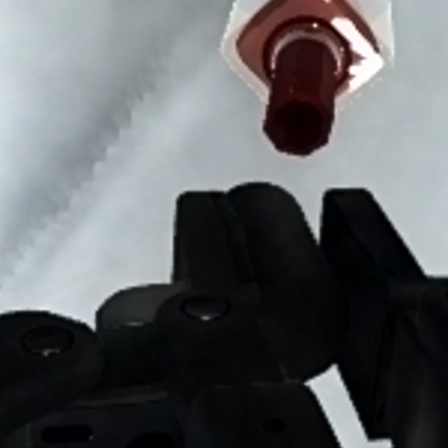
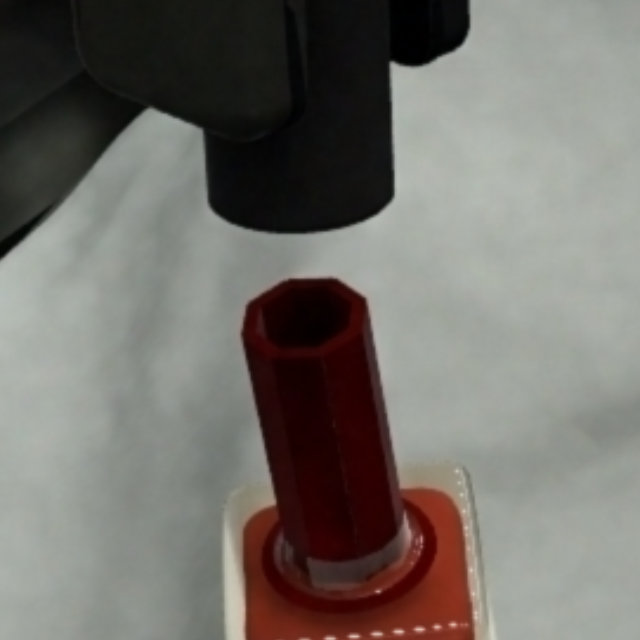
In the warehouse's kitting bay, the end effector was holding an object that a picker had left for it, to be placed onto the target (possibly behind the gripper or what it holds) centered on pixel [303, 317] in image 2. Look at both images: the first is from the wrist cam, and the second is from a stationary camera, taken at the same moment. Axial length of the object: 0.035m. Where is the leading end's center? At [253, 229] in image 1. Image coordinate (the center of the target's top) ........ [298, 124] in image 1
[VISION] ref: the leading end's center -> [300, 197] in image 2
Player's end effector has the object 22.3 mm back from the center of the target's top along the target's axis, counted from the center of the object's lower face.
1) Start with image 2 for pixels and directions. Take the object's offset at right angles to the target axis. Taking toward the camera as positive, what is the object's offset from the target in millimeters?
10.2 mm

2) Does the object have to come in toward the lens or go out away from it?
out

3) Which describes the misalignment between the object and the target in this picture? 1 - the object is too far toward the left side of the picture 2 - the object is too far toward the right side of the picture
2

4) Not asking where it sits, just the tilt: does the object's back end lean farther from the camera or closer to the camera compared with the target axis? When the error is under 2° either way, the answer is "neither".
Farther

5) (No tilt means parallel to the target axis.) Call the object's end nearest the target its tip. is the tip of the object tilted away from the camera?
no
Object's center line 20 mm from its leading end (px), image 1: [274, 285]
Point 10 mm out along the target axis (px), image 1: [294, 149]
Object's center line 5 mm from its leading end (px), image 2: [298, 146]
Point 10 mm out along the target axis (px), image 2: [288, 238]
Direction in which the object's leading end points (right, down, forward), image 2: [0.10, 0.91, 0.40]
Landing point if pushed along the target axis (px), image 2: [335, 380]
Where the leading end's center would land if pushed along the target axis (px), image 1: [265, 167]

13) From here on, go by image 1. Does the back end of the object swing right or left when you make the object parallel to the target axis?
Left
